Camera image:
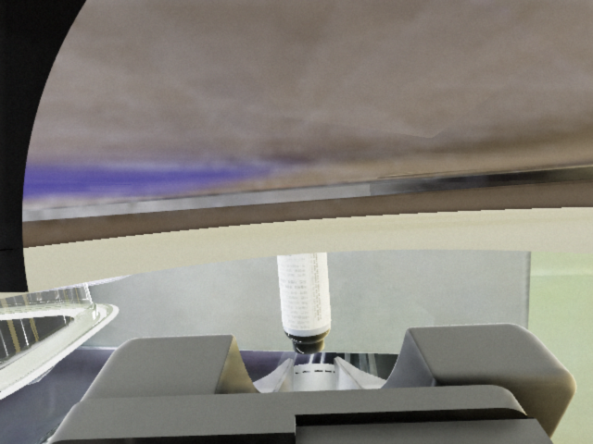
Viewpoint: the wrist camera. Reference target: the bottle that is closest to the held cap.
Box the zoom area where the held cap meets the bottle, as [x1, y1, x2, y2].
[280, 320, 380, 420]
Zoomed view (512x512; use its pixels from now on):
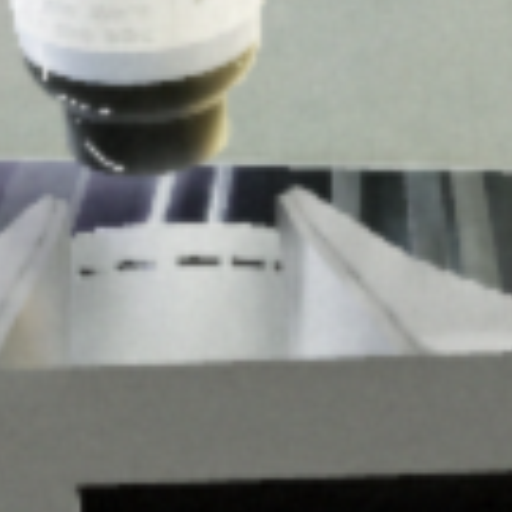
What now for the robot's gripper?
Tilt the held cap's back end 37° away from the viewer, pivoting on its leading end. Move the held cap 2.0 mm to the left. Then push it straight on.
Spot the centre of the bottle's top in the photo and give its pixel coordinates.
[147, 134]
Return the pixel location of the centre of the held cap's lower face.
[175, 238]
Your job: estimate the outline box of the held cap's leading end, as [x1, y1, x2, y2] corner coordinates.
[68, 222, 283, 252]
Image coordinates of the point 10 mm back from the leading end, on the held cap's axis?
[181, 353]
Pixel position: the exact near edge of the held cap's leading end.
[177, 222]
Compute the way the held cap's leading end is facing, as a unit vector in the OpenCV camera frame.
[-0.02, -0.84, 0.54]
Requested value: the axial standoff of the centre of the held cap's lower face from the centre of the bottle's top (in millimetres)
10.8 mm
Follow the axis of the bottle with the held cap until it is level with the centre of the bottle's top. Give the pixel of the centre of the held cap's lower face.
[167, 132]
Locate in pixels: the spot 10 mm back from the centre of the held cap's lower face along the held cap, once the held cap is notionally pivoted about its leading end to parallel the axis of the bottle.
[182, 334]
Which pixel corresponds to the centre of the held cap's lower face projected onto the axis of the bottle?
[155, 240]
